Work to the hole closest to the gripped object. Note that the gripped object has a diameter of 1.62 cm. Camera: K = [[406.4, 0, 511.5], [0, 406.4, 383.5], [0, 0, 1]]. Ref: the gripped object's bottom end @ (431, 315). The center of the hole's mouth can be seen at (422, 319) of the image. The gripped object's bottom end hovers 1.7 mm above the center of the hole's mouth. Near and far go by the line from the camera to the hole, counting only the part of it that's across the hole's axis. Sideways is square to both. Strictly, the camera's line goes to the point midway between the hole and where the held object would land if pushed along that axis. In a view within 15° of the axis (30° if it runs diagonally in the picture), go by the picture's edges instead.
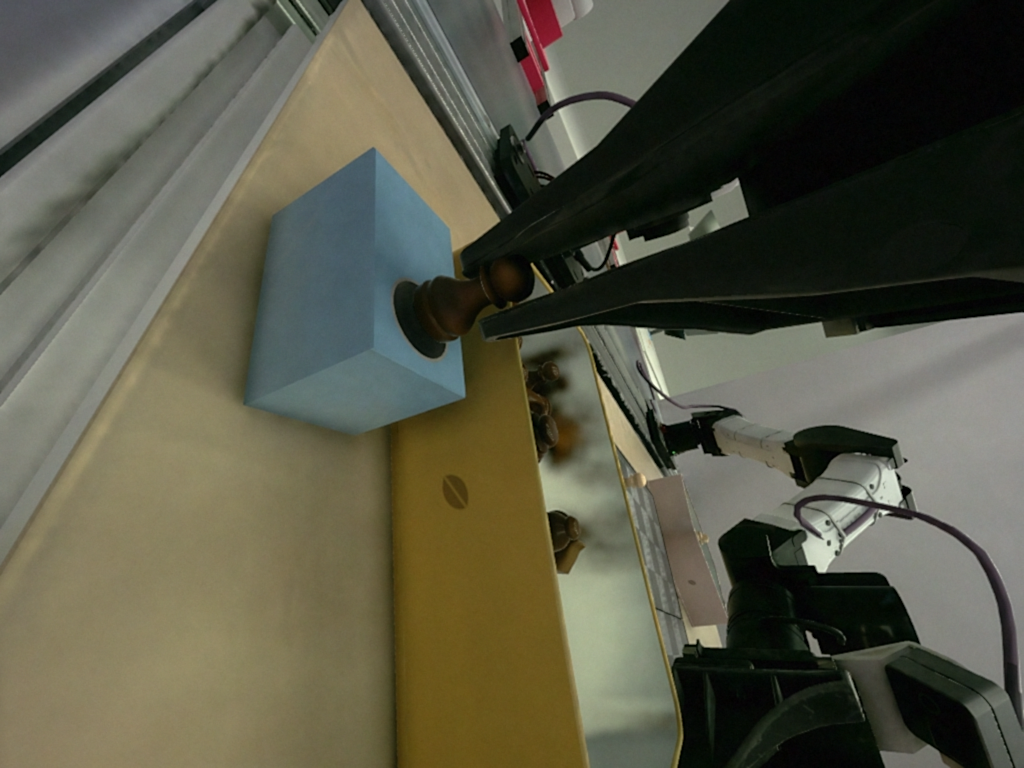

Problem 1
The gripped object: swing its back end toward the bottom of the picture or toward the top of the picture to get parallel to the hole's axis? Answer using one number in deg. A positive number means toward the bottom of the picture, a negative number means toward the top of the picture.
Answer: +1
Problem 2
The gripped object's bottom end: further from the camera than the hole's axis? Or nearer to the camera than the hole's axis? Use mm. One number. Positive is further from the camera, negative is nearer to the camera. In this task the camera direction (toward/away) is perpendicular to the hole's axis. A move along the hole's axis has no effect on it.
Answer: +2.4
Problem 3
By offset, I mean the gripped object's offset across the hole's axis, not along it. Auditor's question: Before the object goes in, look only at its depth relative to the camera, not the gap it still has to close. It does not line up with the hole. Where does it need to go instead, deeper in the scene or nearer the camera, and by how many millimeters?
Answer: Nearer the camera, 2.4 mm
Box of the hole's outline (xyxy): [393, 280, 446, 359]
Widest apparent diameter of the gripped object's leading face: 64 px
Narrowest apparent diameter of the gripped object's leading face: 30 px
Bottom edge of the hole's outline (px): (440, 357)
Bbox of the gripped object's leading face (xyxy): [410, 286, 450, 344]
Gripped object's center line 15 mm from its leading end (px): (481, 291)
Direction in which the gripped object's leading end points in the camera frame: [-0.88, 0.31, 0.37]
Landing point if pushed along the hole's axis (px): (426, 317)
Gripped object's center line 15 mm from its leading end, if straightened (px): (482, 292)
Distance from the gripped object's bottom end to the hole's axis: 2.4 mm
